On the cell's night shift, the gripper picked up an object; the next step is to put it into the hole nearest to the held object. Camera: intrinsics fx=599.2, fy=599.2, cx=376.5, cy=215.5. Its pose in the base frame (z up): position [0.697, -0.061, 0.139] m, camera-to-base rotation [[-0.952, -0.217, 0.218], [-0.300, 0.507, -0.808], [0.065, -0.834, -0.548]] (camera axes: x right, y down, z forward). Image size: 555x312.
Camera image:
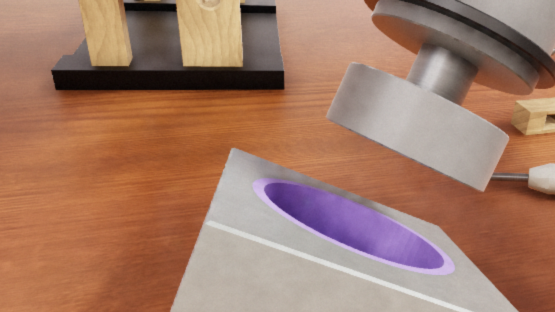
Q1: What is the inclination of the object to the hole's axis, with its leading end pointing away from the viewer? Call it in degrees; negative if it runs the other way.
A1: -4
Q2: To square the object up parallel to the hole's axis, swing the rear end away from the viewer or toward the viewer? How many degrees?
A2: 4° toward
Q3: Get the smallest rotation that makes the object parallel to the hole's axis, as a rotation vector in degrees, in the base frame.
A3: [-4, 1, 0]
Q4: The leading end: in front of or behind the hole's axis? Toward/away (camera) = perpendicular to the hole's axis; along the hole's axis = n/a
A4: in front
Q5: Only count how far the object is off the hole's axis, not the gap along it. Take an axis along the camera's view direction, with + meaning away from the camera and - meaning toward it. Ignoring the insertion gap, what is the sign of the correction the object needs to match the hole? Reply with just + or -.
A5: +
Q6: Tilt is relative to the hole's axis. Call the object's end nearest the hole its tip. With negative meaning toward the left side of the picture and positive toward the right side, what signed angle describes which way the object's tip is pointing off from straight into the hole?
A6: -2°
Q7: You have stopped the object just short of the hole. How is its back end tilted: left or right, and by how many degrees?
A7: Right, 2°
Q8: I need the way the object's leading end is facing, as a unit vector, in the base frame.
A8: [0.24, 0.49, -0.84]
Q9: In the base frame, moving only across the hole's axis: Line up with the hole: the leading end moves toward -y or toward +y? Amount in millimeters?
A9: 1.2 mm -y
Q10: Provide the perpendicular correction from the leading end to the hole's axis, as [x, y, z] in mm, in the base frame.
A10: [3.9, -1.2, 0.4]
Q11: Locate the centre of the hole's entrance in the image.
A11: (355, 223)
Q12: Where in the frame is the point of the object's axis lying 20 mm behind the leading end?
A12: (444, 68)
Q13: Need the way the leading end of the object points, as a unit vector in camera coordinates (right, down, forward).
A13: [-0.43, 0.90, 0.12]
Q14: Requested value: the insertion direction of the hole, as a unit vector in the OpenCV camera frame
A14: [-0.39, 0.90, 0.19]
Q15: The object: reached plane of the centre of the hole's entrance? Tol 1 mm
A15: no
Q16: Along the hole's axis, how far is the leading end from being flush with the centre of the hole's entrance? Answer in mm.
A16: 18.1 mm
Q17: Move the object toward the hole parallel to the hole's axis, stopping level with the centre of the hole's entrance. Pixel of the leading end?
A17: (370, 231)
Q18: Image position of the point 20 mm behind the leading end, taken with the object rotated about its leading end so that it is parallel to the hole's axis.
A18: (442, 67)
